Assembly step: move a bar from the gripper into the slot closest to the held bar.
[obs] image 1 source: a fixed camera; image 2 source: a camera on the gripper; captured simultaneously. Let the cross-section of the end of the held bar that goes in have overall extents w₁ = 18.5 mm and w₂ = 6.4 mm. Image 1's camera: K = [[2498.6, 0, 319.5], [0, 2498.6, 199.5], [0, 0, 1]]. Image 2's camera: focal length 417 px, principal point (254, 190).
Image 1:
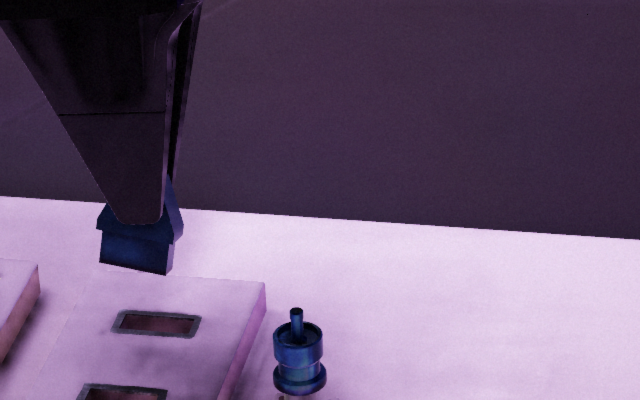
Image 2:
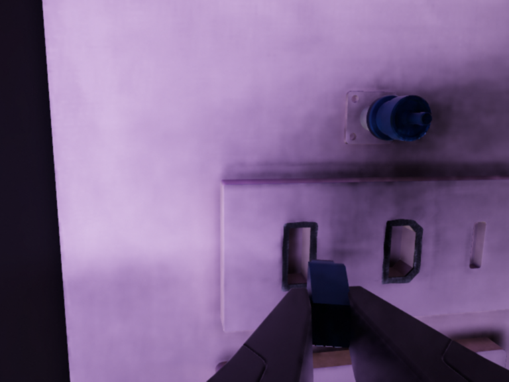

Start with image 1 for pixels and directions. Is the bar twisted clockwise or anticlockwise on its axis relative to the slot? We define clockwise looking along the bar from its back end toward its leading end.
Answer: clockwise
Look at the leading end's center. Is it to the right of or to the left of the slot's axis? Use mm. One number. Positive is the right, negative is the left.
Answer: -4
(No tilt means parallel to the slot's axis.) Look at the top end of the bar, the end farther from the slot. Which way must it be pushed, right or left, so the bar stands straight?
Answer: Left
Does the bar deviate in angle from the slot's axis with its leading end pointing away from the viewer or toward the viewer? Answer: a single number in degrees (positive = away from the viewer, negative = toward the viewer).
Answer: -11
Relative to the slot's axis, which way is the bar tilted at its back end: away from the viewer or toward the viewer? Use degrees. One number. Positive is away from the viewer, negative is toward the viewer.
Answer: 11
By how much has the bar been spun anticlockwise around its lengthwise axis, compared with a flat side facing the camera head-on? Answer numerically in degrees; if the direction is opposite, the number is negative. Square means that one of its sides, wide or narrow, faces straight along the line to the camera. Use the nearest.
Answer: -15
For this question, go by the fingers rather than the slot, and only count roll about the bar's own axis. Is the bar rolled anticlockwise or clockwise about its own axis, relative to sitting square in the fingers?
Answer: clockwise
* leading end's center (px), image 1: (135, 265)
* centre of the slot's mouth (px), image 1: (157, 323)
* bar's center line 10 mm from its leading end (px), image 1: (139, 230)
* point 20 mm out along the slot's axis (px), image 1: (151, 260)
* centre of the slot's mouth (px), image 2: (299, 256)
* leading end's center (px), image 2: (320, 291)
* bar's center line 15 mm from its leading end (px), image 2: (325, 309)
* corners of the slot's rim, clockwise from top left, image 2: (288, 227), (311, 227), (309, 283), (287, 285)
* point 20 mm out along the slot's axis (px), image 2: (319, 279)
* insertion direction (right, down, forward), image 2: [-0.18, -0.18, 0.97]
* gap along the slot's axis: 19 mm
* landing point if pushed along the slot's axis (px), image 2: (301, 268)
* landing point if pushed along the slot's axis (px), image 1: (141, 324)
